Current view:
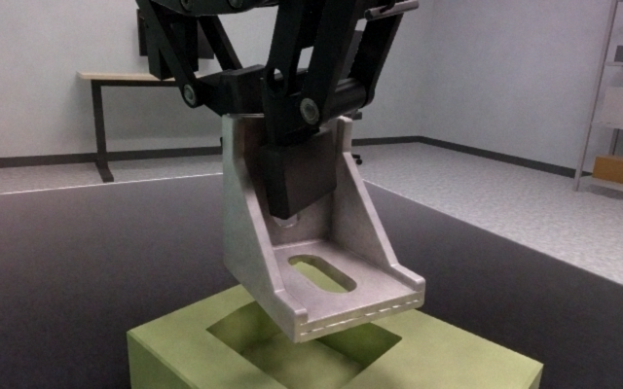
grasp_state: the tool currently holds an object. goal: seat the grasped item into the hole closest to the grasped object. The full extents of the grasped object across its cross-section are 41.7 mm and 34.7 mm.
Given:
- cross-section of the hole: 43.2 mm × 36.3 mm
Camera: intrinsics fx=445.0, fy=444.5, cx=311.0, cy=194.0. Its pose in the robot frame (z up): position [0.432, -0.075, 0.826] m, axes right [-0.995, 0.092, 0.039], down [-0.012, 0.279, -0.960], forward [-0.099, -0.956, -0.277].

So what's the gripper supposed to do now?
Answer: Roll the object 16° counterclockwise, as seen from its upper end. Shift the object 3.1 mm left and 6.7 mm away from the camera. Then push it straight in.
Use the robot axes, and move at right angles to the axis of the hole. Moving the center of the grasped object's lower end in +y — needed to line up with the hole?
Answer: no
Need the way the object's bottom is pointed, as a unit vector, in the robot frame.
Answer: [0.03, 0.01, -1.00]
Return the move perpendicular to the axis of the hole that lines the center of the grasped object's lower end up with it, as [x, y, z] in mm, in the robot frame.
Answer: [2.4, -7.0, 0.0]
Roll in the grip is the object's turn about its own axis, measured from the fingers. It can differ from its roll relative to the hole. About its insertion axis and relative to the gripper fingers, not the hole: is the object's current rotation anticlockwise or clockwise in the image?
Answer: clockwise
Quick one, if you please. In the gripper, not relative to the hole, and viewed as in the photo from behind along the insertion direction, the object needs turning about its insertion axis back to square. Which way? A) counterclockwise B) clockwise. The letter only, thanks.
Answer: A
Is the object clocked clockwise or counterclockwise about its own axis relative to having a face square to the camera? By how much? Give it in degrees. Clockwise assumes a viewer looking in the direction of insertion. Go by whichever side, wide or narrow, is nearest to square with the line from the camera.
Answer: counterclockwise, 34°
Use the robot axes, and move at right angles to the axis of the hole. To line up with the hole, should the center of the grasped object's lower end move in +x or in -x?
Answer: +x
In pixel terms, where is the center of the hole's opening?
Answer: (300, 332)
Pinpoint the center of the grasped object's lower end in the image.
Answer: (314, 291)
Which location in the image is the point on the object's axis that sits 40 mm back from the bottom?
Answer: (325, 130)
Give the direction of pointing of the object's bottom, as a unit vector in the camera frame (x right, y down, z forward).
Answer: [-0.06, 0.96, 0.26]
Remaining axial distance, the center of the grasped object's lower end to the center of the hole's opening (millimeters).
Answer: 16.3 mm
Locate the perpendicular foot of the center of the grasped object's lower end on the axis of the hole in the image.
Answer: (302, 278)
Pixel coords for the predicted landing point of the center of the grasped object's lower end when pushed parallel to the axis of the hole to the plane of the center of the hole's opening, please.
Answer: (311, 347)
